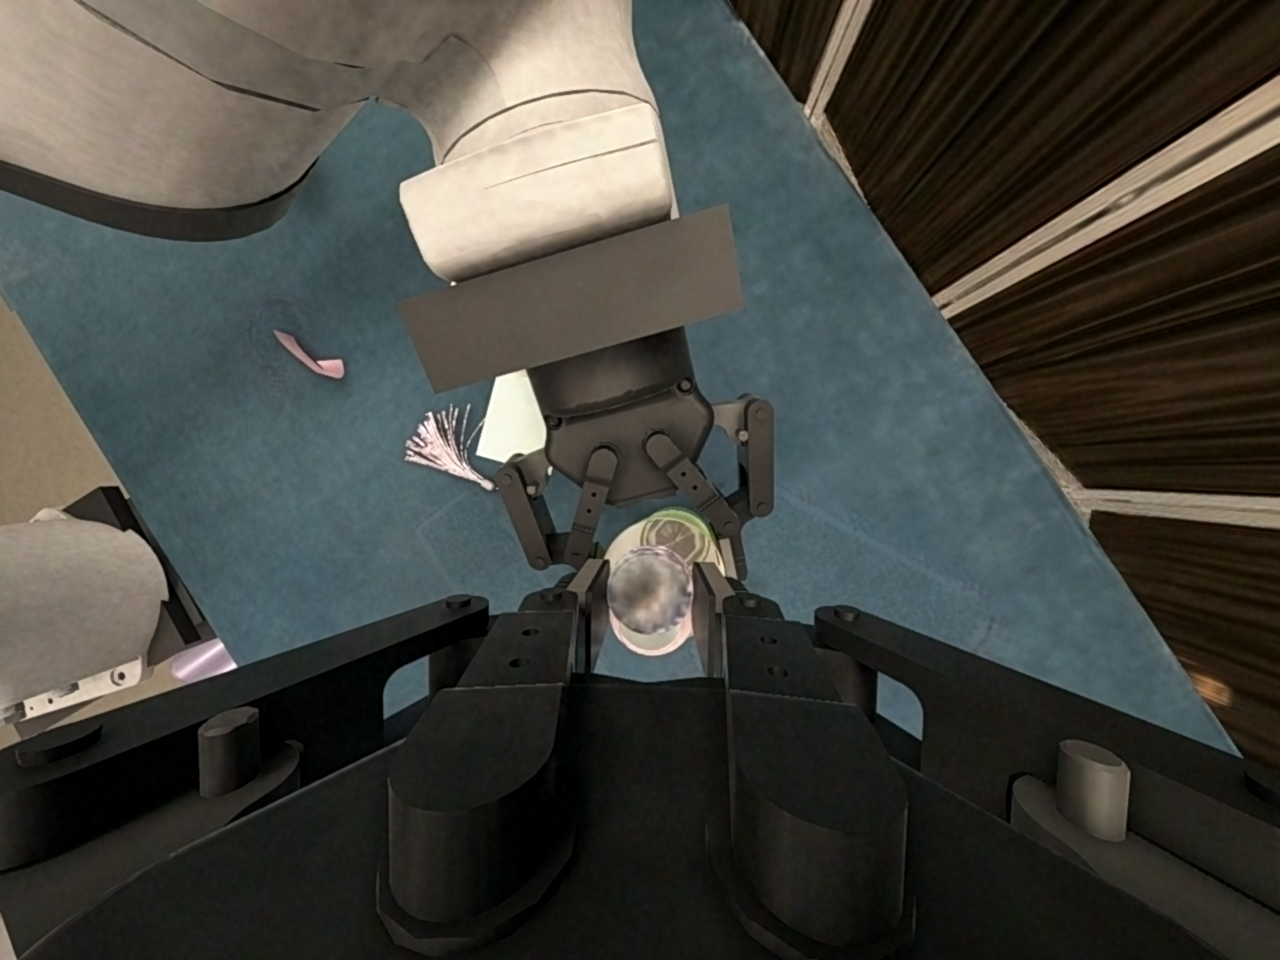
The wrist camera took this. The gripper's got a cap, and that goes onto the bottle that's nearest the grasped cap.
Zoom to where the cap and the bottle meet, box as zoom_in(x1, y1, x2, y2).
zoom_in(450, 420, 730, 700)
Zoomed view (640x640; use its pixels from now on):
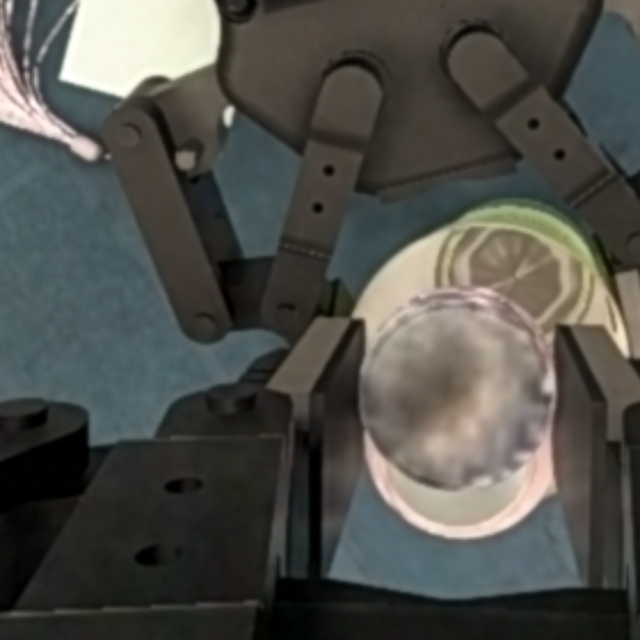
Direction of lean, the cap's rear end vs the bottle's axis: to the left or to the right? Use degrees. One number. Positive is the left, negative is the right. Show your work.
Leading end at [459, 380]
10 mm back along its center line: [459, 402]
If it were straight, that would be at [456, 402]
The difference has a component of 2.7 px to the right
At about 7.36 px/mm, that's 2.7 / 7.36 = 0.4 mm
Its rear end leans asin(0.4 / 10) = 2° that way, so its leading end points to the left
=> -2
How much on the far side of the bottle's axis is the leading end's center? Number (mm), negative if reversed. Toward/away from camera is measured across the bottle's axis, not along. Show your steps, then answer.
Leading end at [459, 380], bottle at [456, 456]
Gap along the axis ≈ 5.3 mm
Pushed straight on, it lands at [461, 370]
Its miss has a component of 86.2 px nearer to the camera
Scale that way ≈ 6.46 px/mm
Offset = 86.2 / 6.46 = 13.3 mm
=> -13.3
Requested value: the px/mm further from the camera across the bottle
6.4
